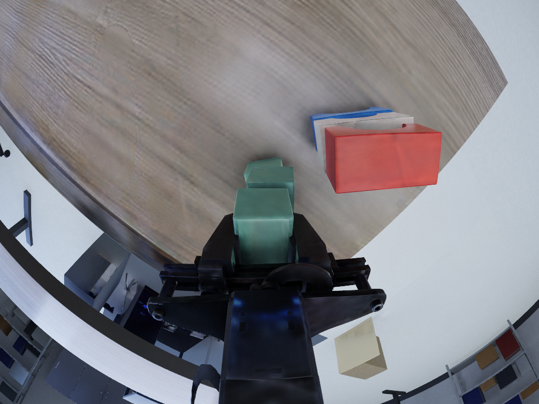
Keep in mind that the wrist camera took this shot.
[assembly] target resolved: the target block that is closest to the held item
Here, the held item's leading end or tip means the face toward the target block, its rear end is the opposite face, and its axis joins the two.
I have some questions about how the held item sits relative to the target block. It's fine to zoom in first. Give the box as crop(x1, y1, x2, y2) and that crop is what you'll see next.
crop(180, 170, 350, 340)
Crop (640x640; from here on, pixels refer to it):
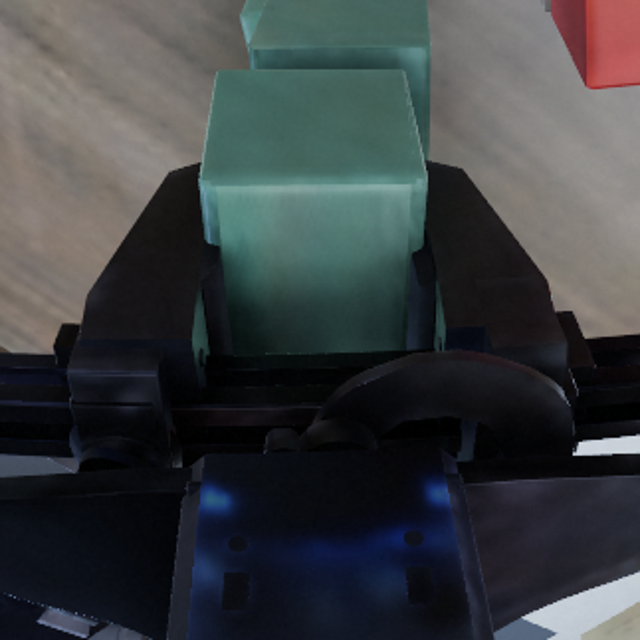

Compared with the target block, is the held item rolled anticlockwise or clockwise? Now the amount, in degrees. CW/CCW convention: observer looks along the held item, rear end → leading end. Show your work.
Across its leading end, its midline runs from (227, 227) to (398, 222)
Matched to the target block, that would run from (227, 228) to (398, 220)
So it's rolled about 2° clockwise
Answer: Clockwise, 2 degrees

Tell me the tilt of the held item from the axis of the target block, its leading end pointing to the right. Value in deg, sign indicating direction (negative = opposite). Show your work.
Leading end at (313, 225)
20 mm back along its center line: (317, 305)
If it were straight, that would be at (302, 297)
The difference has a component of 15.9 px to the right
At about 6.63 px/mm, that's 15.9 / 6.63 = 2.4 mm
Its rear end leans asin(2.4 / 20) = 7° that way, so its leading end points to the left
Answer: -7

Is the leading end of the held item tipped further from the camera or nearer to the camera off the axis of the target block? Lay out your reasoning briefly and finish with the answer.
Leading end at (313, 225)
20 mm back along its center line: (317, 305)
If it were straight, that would be at (302, 297)
The difference has a component of 7.1 px further from the camera
At about 5.15 px/mm, that's 7.1 / 5.15 = 1.4 mm
Its rear end leans asin(1.4 / 20) = 4° that way, so its leading end points nearer to the camera
Answer: Nearer

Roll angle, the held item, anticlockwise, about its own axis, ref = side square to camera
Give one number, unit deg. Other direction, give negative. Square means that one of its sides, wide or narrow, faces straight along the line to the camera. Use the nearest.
-2
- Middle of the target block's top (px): (342, 205)
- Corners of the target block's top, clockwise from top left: (247, 47), (430, 47), (421, 336), (268, 333)
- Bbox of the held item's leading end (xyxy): [215, 63, 406, 352]
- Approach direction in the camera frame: [0.06, -0.45, 0.89]
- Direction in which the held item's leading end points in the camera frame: [-0.06, -0.52, 0.85]
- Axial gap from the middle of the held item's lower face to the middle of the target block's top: 6.7 mm
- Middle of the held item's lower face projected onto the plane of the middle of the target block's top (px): (316, 204)
